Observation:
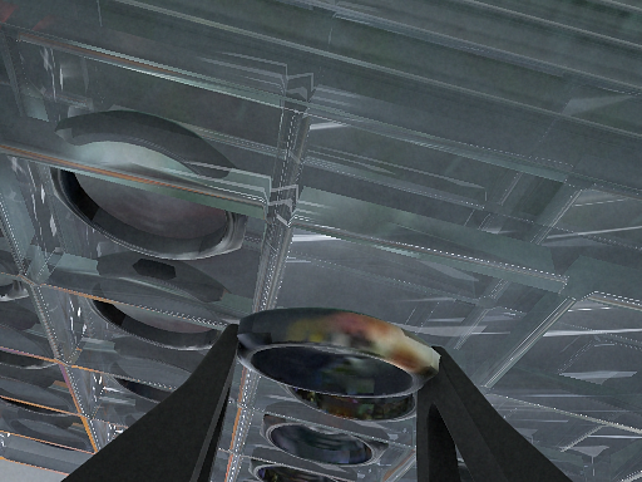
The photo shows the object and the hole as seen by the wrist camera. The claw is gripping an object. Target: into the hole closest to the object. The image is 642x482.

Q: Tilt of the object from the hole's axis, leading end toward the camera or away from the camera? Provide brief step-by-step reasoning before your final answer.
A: If it were straight, the object would be seen about 62° from end-on
It's seen about 72° from end-on
Its tail end leans 72 - 62 = 10° away from the camera, so its leading end points toward the camera
Final answer: toward
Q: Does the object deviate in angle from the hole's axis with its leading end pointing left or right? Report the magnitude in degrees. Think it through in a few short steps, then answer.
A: Leading end at [336, 331]
10 mm back along its center line: [331, 369]
If it were straight, that would be at [329, 366]
The difference has a component of 2.0 px right
At about 3.92 px/mm, that's 2.0 / 3.92 = 0.5 mm
Its tail end leans asin(0.5 / 10) = 3° that way, so its leading end points left
Final answer: left, 3°
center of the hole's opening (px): [393, 315]
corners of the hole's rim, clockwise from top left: [285, 222], [560, 293], [475, 385], [265, 331]
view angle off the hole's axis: 59°
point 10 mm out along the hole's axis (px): [388, 348]
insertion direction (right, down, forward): [0.19, -0.78, 0.59]
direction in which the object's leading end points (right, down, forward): [0.14, -0.89, 0.44]
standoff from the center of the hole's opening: 6.9 mm
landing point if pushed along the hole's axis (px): [341, 309]
